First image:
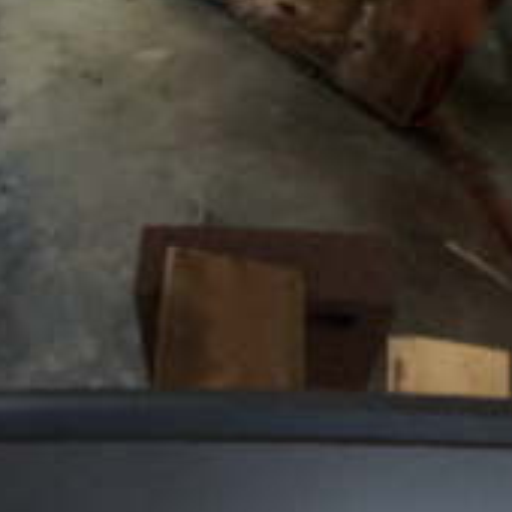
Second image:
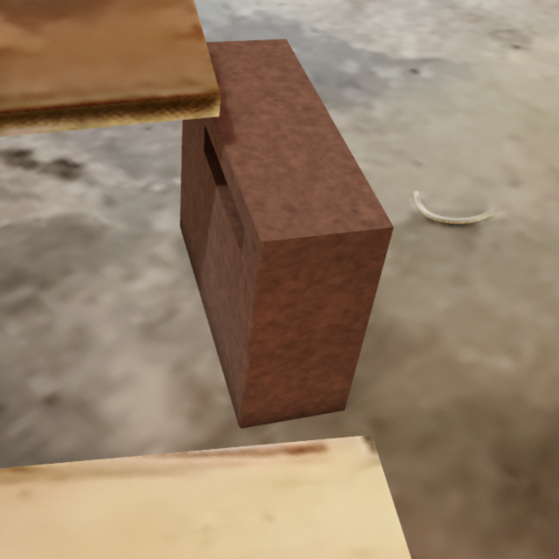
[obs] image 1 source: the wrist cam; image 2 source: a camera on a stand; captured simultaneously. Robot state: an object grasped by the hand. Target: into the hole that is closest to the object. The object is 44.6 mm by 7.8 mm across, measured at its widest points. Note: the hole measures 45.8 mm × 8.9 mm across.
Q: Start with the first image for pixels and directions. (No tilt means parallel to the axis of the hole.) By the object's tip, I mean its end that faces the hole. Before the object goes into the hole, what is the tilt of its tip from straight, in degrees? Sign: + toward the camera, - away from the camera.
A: +2°
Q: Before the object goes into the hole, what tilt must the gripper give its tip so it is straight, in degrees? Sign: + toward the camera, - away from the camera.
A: -2°
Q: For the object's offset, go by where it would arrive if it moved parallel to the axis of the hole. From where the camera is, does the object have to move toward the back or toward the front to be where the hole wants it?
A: back
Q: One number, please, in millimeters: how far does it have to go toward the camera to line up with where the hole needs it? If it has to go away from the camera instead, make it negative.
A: -31.7 mm
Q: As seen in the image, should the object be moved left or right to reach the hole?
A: Right
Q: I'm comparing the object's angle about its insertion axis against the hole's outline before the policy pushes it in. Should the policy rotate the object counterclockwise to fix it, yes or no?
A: Yes.
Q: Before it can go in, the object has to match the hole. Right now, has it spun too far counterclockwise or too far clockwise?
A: clockwise
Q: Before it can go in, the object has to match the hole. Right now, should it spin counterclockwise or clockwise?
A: counterclockwise
